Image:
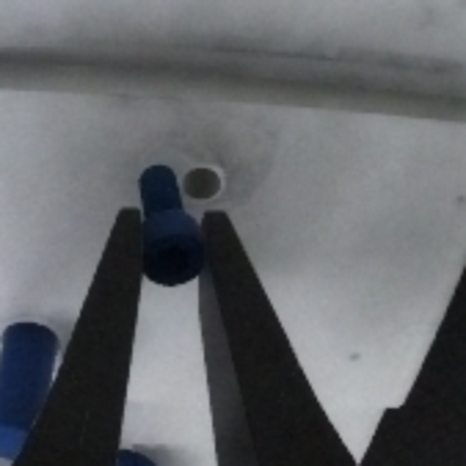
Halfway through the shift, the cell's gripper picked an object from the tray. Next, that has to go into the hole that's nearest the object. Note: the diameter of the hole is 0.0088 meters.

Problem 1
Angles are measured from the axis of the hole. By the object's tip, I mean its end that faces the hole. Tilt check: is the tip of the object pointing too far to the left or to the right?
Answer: left

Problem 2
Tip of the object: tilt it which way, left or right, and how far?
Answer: 7° to the right

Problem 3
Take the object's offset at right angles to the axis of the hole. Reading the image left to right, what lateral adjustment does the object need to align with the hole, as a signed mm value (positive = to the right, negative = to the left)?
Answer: +10.0 mm

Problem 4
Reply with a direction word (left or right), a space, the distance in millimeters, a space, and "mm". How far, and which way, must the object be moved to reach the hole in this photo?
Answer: right 10.0 mm

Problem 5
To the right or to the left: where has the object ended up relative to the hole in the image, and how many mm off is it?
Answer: To the left, 10.0 mm

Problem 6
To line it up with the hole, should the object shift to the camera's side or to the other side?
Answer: the other side

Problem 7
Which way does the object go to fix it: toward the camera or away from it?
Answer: Away from the camera, 10.4 mm.
